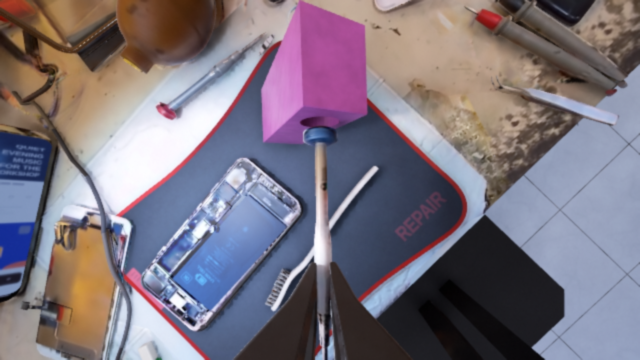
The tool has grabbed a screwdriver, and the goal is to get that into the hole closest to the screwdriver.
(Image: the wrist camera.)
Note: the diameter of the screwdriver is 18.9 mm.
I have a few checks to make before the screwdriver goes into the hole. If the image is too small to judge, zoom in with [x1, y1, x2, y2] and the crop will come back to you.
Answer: [230, 70, 420, 260]
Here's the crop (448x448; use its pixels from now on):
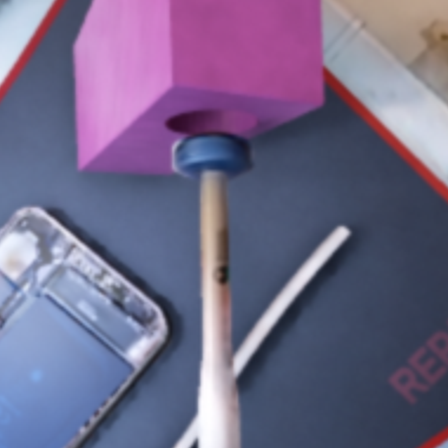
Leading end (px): (213, 140)
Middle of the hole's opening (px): (211, 123)
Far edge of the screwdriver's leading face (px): (213, 152)
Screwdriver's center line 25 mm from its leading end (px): (214, 247)
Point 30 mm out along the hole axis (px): (215, 249)
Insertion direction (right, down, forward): [-0.03, -1.00, -0.02]
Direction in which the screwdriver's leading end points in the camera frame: [-0.01, -0.99, 0.11]
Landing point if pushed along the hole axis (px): (212, 120)
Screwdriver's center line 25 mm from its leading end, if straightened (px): (216, 248)
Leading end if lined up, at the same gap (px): (212, 143)

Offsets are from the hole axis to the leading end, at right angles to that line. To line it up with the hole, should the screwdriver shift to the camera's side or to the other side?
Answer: the other side

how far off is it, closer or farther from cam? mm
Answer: closer, 3.1 mm

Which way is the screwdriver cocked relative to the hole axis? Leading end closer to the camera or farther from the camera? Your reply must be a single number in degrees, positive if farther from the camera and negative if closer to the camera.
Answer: 7
